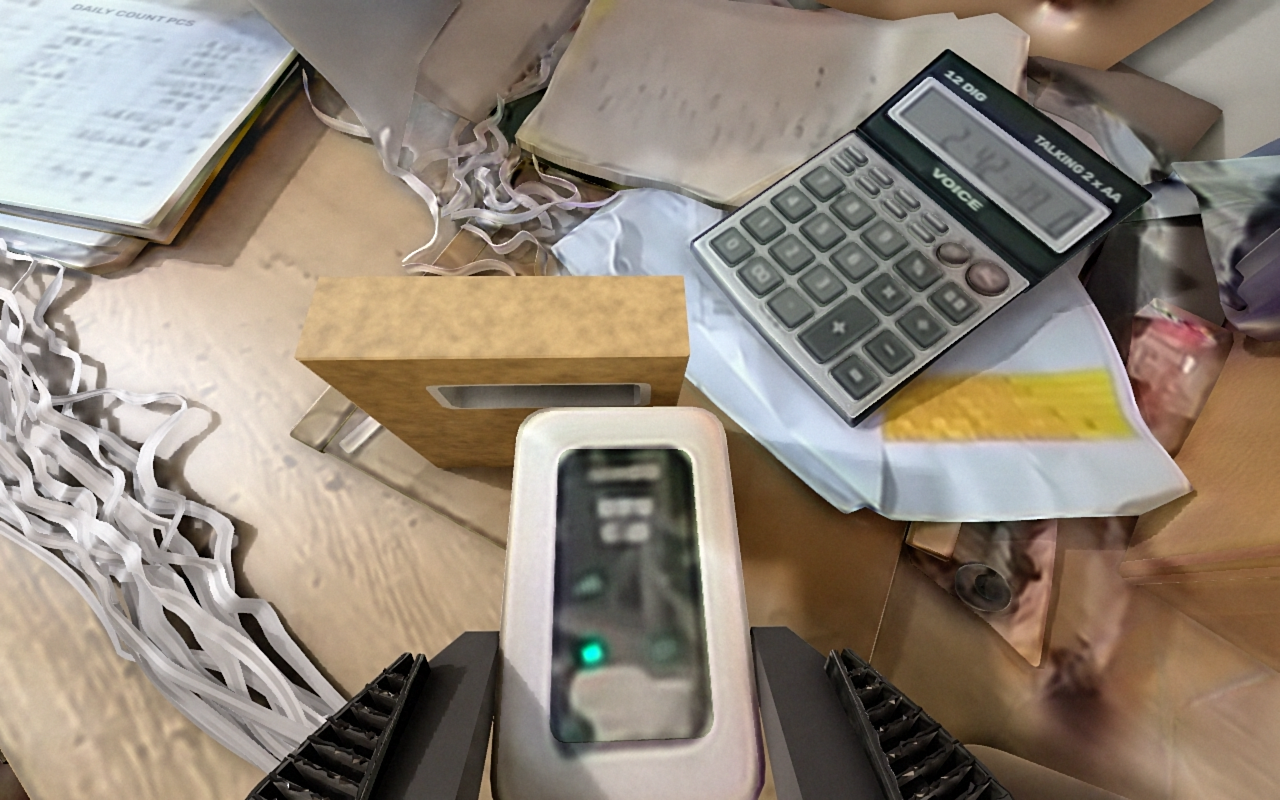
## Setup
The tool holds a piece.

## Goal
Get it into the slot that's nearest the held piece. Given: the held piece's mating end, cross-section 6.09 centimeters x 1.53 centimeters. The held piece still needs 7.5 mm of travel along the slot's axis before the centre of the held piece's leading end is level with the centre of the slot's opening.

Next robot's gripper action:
Move the piece 24.3 mm to the left and 6.2 mm further from the camera. Then slide it straight in.
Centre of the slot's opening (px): (543, 396)
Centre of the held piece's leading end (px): (621, 412)
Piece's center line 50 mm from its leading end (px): (624, 587)
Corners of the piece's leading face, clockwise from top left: (534, 405), (706, 402), (699, 418), (541, 421)
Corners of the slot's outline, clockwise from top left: (435, 386), (641, 383), (640, 405), (453, 408)
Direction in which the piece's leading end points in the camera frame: [-0.03, -0.92, 0.38]
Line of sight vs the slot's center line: 66 degrees
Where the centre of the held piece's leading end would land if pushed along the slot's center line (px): (621, 389)
